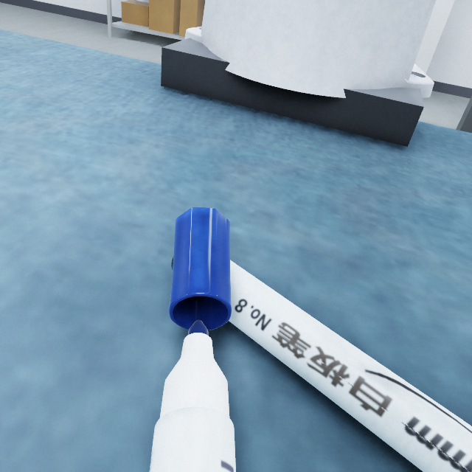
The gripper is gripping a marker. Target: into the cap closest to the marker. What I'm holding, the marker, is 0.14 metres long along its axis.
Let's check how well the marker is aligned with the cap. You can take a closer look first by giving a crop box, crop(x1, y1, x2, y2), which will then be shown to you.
crop(100, 230, 320, 450)
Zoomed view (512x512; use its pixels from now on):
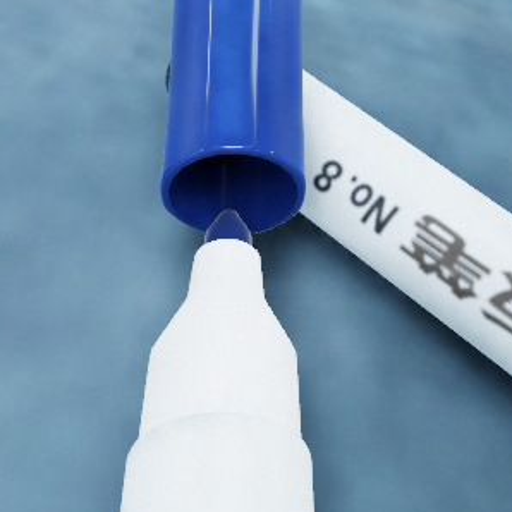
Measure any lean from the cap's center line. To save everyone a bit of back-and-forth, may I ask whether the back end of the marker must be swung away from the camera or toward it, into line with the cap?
Away
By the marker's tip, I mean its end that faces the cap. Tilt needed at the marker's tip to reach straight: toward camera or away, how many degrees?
Toward, 7°
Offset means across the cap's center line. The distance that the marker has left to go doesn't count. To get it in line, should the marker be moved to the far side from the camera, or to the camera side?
To the camera side, 2 mm.
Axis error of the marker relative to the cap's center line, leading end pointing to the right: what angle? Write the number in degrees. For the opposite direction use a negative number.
0
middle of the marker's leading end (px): (229, 214)
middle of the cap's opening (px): (233, 194)
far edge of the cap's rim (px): (232, 232)
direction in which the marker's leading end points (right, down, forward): [-0.05, -0.58, 0.81]
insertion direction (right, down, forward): [-0.04, -0.68, 0.73]
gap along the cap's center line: 1 mm
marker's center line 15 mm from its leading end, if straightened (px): (225, 353)
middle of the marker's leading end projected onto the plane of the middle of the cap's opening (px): (229, 206)
